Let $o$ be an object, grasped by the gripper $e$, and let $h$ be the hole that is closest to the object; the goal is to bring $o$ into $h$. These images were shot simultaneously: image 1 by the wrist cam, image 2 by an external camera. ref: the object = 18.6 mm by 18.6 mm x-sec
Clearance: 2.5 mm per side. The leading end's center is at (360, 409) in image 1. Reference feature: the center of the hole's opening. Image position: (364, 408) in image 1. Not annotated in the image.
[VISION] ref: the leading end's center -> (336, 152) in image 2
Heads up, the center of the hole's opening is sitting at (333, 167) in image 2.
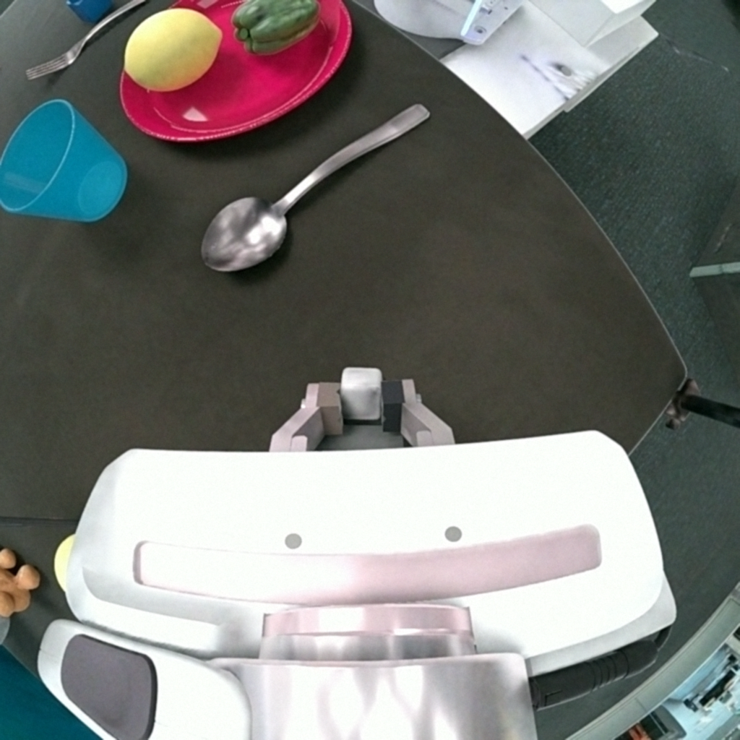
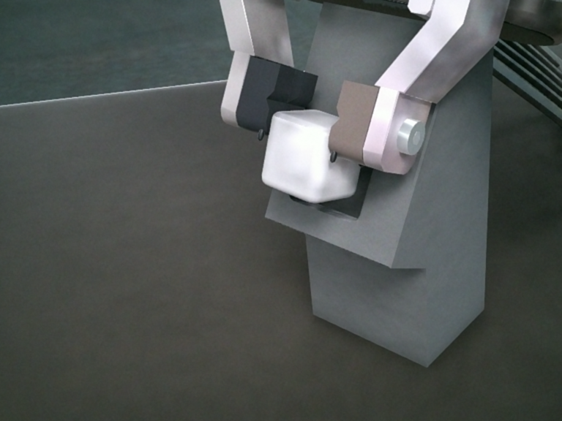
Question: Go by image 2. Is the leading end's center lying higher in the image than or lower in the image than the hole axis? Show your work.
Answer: Leading end at (336, 152), hole at (333, 167)
Gap along the axis ≈ 3.2 mm
Pushed straight in, it lands at (343, 153)
Its miss has a component of 15.8 px toward the top of the picture
Scale that way ≈ 3.88 px/mm
Offset = 15.8 / 3.88 = 4.1 mm
=> higher
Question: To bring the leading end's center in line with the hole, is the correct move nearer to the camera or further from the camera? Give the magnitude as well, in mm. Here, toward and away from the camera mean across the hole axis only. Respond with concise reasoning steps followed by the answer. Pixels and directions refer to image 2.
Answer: Image 2: leading end at (336, 152), hole at (333, 167)
Image 1: leading end at (360, 409), hole at (364, 408)
Let g be the gap along the axis, d the offset away from image 2's camera, and s the offset downward in image 2
s ≈ -4.1 mm
In image 2 it looks -0.3 mm out along the axis: 0.56 g + 0.83 d + 0.01 s = -0.3
In image 1 it looks -1.7 mm across the axis (right is positive): 0.98 d - 0.17 s = -1.7
Solving: g = 3.2 mm, d = -2.4 mm
=> further, 2.4 mm
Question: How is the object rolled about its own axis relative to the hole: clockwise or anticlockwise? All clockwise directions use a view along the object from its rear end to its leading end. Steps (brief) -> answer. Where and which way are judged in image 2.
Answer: Across its leading end, its midline runs from (329, 186) to (343, 117)
Matched to the hole, that would run from (330, 186) to (342, 117)
So it's rolled about 2° clockwise
=> clockwise
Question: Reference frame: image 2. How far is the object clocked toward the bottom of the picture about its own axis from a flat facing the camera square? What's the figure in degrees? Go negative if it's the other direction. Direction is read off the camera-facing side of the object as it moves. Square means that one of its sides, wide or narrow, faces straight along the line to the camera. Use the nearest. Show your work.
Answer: Across its leading end, its midline runs from (329, 186) to (343, 117)
Square to the camera, that would run from (340, 187) to (332, 116)
So it's rolled about 22° toward the bottom of the picture
=> 22
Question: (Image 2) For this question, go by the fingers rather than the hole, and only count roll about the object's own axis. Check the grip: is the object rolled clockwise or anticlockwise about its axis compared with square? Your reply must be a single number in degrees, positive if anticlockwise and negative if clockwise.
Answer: -1
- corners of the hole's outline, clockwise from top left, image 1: (341, 391), (386, 392), (389, 425), (340, 425)
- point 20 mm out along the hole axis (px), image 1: (366, 377)
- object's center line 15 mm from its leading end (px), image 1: (361, 382)
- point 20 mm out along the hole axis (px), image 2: (286, 160)
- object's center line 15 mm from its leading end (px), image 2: (299, 156)
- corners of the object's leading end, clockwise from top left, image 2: (316, 108), (372, 126), (357, 197), (303, 176)
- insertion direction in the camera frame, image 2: [0.61, 0.05, 0.79]
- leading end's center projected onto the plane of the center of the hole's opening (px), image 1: (360, 414)
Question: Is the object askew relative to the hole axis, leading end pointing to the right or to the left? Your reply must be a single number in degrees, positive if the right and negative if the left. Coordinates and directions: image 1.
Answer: 0
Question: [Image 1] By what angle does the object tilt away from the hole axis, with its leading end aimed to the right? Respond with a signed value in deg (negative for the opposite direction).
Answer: 0
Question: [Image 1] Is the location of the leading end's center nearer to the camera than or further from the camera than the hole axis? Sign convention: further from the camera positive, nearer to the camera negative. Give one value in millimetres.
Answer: -4.4
